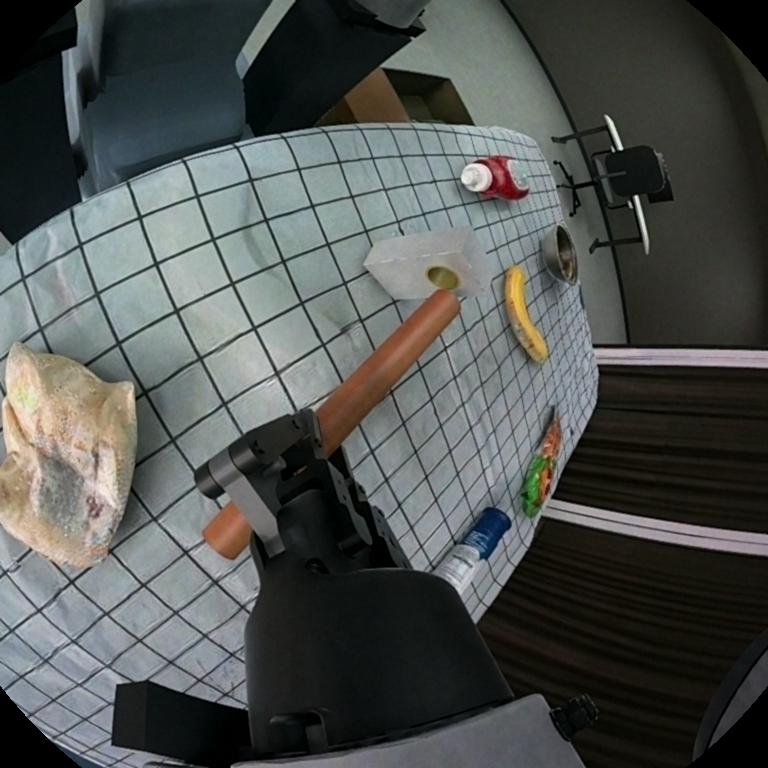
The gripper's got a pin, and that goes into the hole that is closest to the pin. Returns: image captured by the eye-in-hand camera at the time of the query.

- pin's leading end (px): (447, 301)
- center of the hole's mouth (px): (442, 277)
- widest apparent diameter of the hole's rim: 32 px
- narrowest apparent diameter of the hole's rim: 18 px
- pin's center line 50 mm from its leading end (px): (411, 339)
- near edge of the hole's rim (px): (445, 268)
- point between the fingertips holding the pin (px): (315, 441)
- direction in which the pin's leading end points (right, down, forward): [0.62, -0.68, 0.39]
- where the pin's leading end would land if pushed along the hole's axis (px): (454, 282)

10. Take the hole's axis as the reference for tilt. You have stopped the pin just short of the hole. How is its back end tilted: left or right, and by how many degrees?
Left, 18°

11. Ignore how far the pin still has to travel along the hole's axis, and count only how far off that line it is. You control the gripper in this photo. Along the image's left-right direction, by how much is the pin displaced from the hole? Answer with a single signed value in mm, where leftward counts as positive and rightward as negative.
-11 mm

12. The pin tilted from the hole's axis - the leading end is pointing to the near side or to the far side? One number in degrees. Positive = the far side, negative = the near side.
+10
